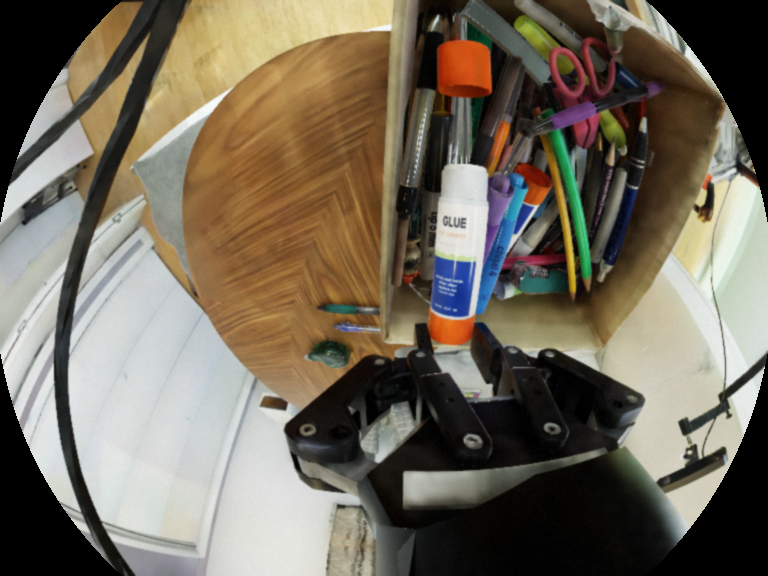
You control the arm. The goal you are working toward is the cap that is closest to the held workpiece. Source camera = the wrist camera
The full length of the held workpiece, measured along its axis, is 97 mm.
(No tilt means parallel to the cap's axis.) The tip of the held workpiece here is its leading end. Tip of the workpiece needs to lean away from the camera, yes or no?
No
